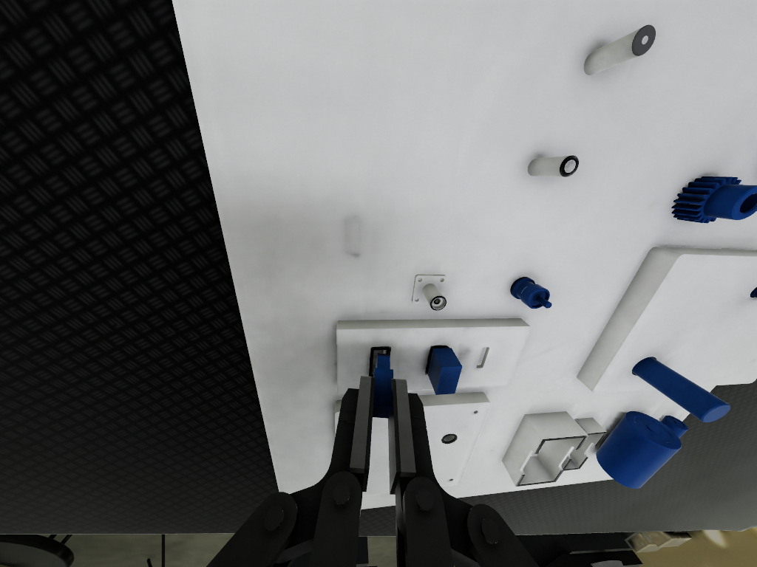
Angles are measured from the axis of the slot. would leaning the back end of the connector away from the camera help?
no
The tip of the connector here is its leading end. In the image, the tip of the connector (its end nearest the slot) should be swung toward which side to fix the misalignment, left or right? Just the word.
left
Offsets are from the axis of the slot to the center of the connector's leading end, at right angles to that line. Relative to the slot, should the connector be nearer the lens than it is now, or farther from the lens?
Farther
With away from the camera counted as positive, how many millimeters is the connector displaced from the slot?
-7.2 mm
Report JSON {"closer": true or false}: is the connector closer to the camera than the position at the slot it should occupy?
{"closer": true}
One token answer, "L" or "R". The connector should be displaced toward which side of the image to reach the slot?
L
